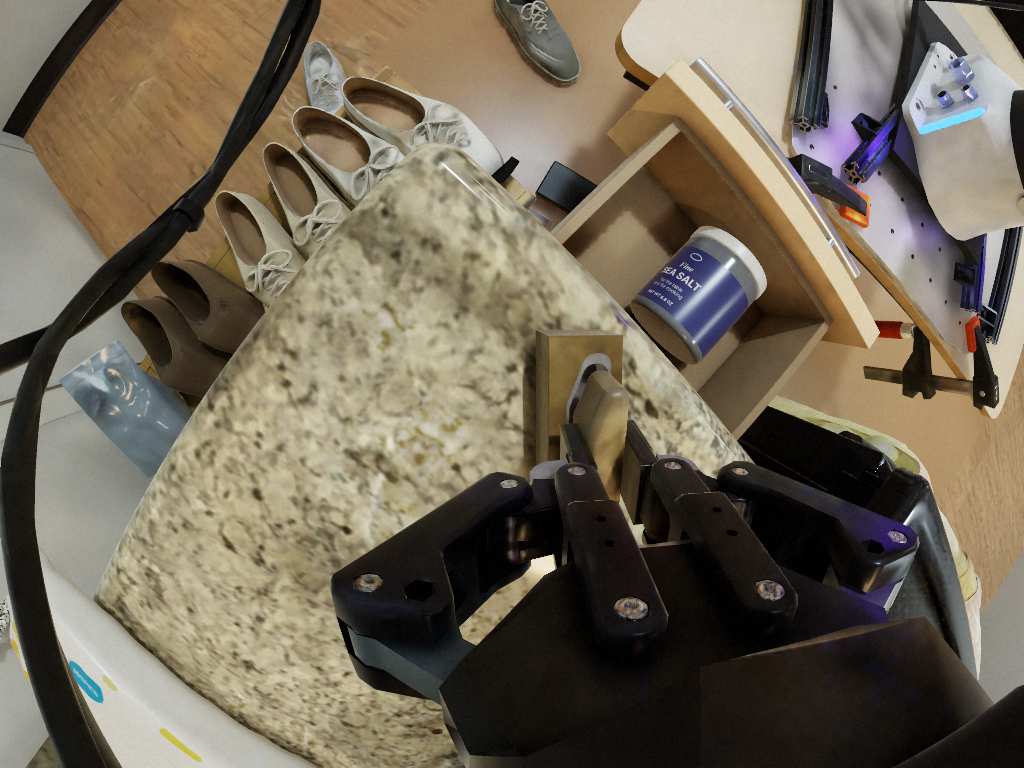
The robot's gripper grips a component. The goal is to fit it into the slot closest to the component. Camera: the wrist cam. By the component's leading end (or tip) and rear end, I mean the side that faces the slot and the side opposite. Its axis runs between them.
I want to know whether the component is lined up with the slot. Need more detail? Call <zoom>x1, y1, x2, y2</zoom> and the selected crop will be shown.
<zoom>470, 240, 730, 500</zoom>
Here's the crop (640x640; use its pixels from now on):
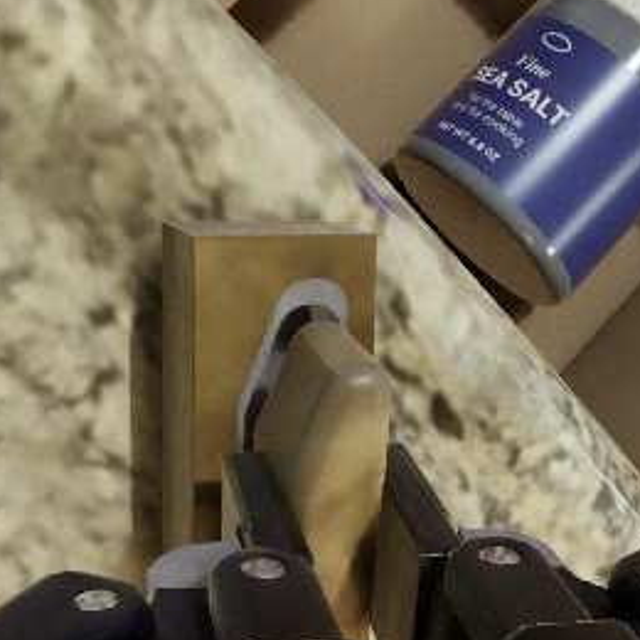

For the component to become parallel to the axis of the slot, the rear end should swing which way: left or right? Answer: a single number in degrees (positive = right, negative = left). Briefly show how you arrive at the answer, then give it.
Leading end at (291, 488)
20 mm back along its center line: (316, 543)
If it were straight, that would be at (326, 530)
The difference has a component of 9.7 px left
At about 6.88 px/mm, that's 9.7 / 6.88 = 1.4 mm
Its rear end leans asin(1.4 / 20) = 4° that way, so its leading end points right
Final answer: 4

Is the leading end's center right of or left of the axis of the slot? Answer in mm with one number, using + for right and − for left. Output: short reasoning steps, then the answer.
Leading end at (291, 488), slot at (288, 481)
Gap along the axis ≈ 3.0 mm
Pushed straight in, it lands at (286, 483)
Its miss has a component of 1.5 px left
Scale that way ≈ 6.13 px/mm
Offset = 1.5 / 6.13 = 0.2 mm
Final answer: -0.2

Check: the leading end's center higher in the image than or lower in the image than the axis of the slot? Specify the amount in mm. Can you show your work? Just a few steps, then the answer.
Leading end at (291, 488), slot at (288, 481)
Gap along the axis ≈ 3.0 mm
Pushed straight in, it lands at (286, 483)
Its miss has a component of 1.8 px down in the image
Scale that way ≈ 6.08 px/mm
Offset = 1.8 / 6.08 = 0.3 mm
Final answer: 0.3 mm lower

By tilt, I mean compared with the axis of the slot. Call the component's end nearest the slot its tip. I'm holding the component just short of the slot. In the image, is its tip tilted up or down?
Up

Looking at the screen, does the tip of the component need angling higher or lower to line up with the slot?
Lower
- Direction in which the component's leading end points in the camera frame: [-0.03, -0.28, 0.96]
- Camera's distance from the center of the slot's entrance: 18.5 cm
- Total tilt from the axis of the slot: 7°
